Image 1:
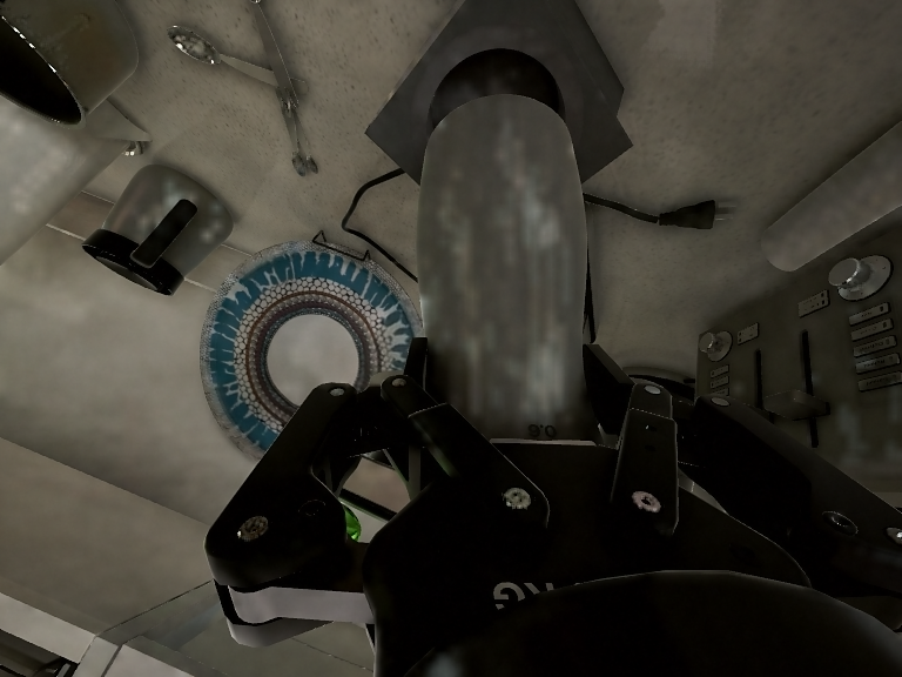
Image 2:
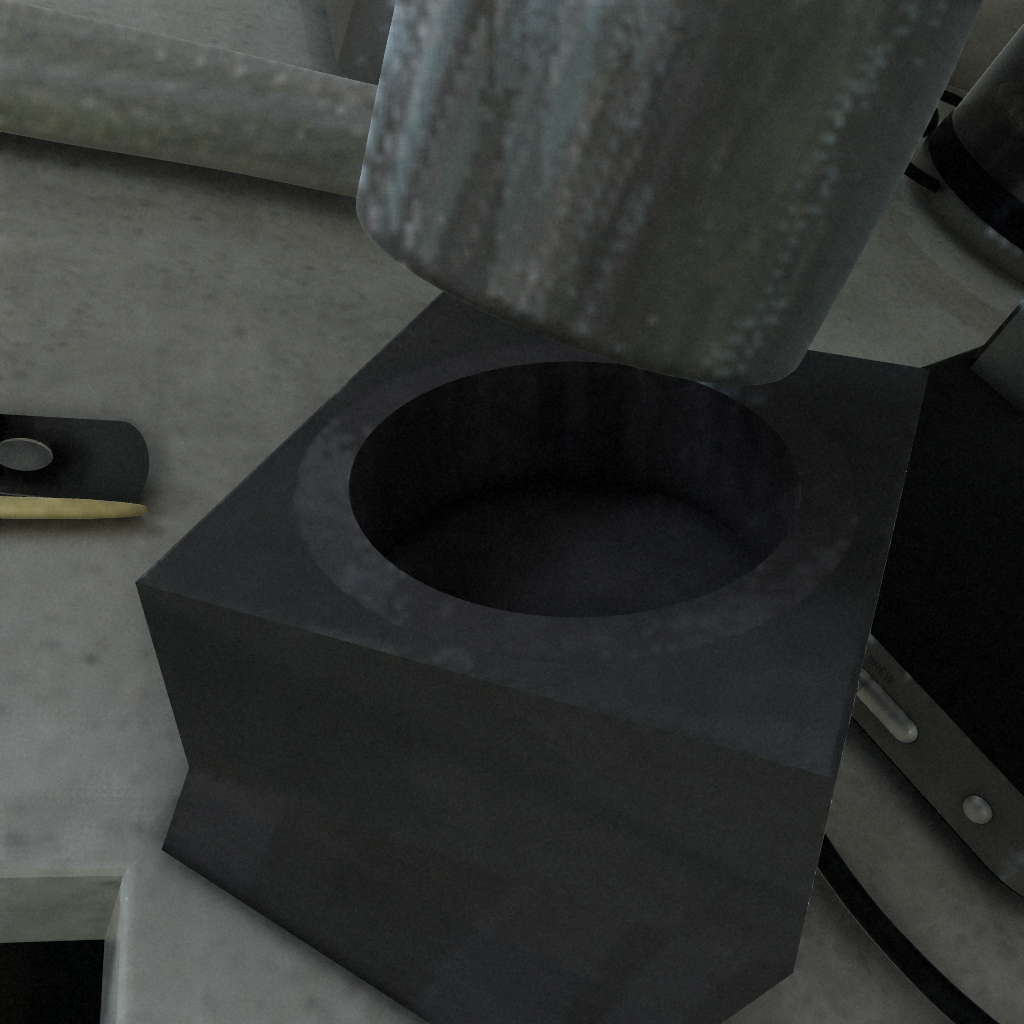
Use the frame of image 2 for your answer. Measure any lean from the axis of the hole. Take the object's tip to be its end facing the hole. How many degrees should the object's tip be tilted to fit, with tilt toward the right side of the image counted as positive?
20°

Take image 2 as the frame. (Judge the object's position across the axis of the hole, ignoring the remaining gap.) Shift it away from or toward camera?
Toward

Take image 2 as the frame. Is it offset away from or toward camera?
Away

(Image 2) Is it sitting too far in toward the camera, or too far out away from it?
Too far out away from it

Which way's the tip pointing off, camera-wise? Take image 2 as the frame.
Toward the camera.

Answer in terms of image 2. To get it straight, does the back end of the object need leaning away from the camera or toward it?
Toward the camera
